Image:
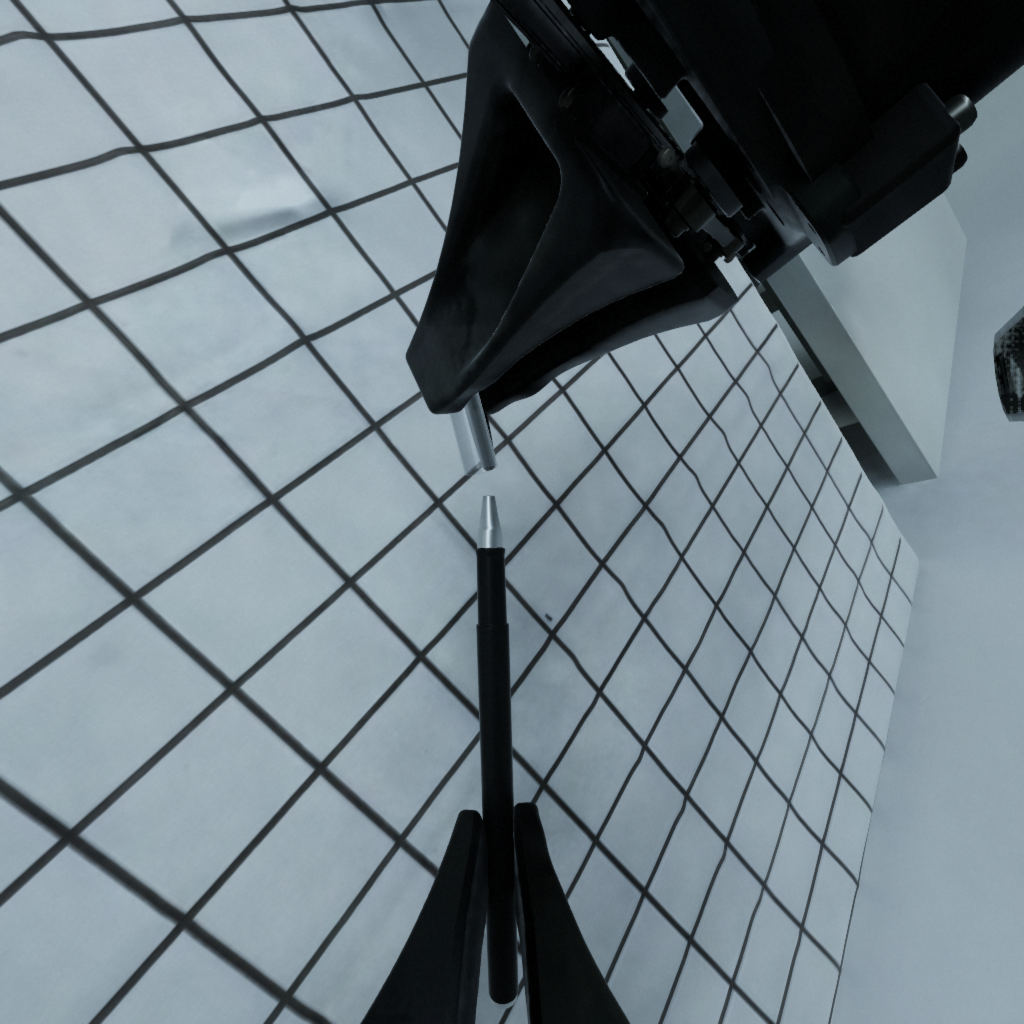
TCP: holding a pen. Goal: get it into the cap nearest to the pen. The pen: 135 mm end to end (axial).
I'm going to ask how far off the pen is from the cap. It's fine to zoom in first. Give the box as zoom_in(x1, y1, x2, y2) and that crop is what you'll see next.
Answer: zoom_in(400, 430, 580, 610)
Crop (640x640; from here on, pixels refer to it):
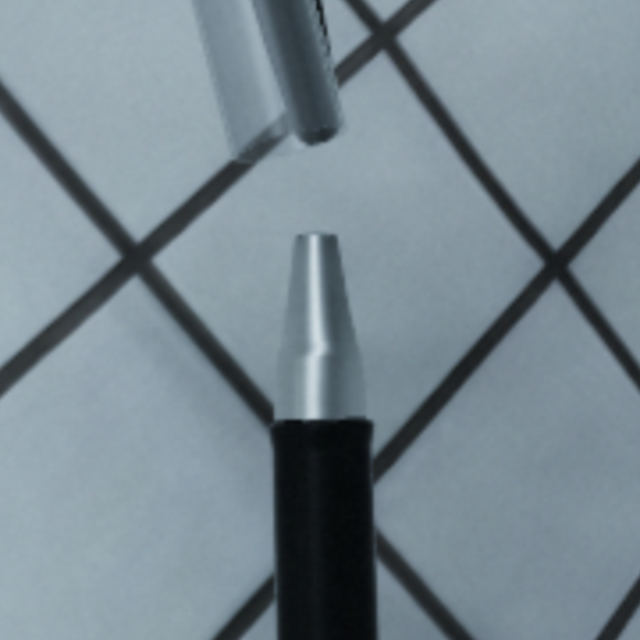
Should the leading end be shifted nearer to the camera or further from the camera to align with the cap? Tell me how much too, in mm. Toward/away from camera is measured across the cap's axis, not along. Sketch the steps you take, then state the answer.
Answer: Leading end at x=315, y=234, cap at x=289, y=144
Gap along the axis ≈ 7.3 mm
Pushed straight in, it lands at x=293, y=148
Its miss has a component of 4.8 px further from the camera
Scale that way ≈ 2.02 px/mm
Offset = 4.8 / 2.02 = 2.4 mm
=> nearer, 2.4 mm
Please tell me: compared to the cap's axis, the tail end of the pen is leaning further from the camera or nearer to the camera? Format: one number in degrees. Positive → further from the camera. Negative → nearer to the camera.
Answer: -1
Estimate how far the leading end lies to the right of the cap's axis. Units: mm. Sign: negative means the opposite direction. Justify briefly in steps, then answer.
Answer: Leading end at x=315, y=234, cap at x=289, y=144
Gap along the axis ≈ 7.3 mm
Pushed straight in, it lands at x=293, y=148
Its miss has a component of 2.4 px to the right
Scale that way ≈ 12.28 px/mm
Offset = 2.4 / 12.28 = 0.2 mm
=> +0.2
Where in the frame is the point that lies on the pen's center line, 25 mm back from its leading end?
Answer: x=324, y=542
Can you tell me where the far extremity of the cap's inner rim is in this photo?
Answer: x=292, y=153
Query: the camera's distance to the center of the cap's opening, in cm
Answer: 13.5 cm
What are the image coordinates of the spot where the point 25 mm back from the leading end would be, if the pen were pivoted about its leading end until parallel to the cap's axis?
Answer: x=392, y=531
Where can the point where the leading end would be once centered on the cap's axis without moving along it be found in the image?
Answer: x=312, y=231
